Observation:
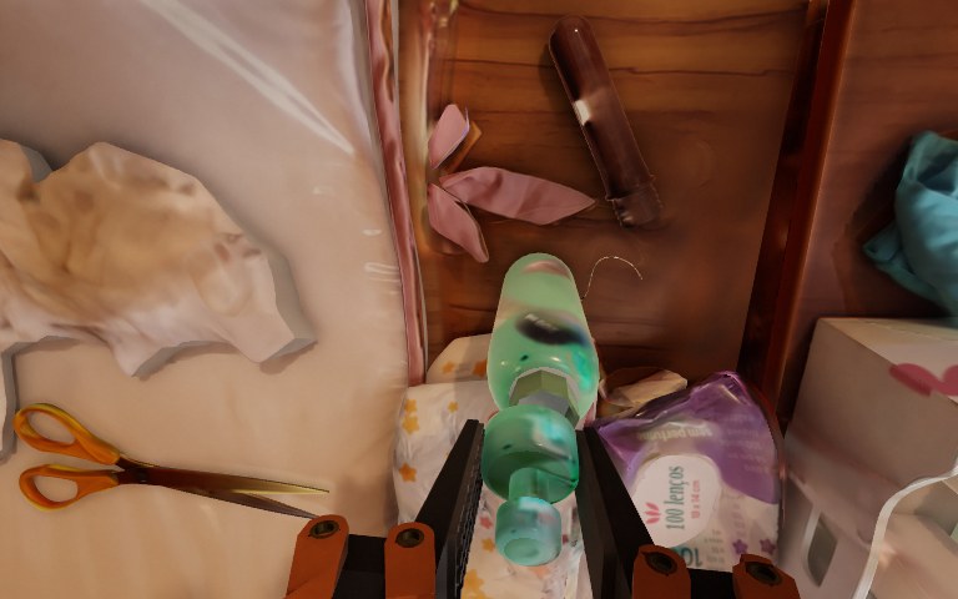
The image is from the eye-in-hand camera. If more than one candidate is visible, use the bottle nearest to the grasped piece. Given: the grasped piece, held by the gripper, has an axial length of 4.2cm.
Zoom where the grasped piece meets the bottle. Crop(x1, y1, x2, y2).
crop(400, 330, 660, 590)
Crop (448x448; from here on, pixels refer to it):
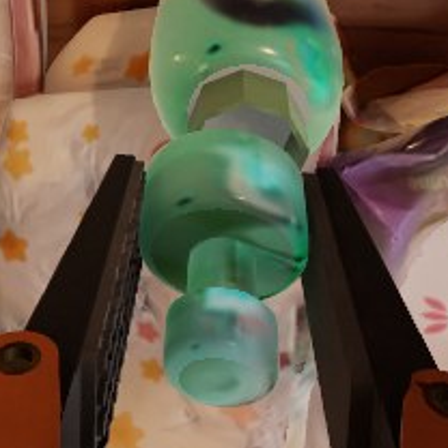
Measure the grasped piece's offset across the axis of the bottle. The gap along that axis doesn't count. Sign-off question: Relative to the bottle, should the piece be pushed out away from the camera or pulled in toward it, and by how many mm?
Out away from the camera, 2 mm
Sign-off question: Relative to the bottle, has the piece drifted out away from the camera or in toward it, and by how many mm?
In toward the camera, 2 mm
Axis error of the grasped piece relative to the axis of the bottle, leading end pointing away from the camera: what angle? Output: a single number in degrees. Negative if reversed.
-10
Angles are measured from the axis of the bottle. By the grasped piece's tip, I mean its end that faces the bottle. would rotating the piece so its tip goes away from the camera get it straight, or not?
yes
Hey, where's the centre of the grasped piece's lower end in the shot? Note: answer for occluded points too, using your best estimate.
(223,184)
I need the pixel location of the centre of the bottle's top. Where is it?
(247,153)
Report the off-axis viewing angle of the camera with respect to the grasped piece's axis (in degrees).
48
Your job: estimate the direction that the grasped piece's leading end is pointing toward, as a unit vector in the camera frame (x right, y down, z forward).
[0.11, -0.51, 0.85]
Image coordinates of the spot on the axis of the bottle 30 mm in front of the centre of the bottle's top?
(251,245)
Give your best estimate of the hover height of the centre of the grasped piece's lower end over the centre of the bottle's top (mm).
14
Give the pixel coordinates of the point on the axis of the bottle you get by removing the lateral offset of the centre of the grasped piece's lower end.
(248,192)
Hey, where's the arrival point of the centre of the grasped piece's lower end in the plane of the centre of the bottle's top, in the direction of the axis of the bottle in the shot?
(223,145)
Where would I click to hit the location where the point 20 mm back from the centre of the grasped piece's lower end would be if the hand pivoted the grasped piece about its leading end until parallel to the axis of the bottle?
(222,252)
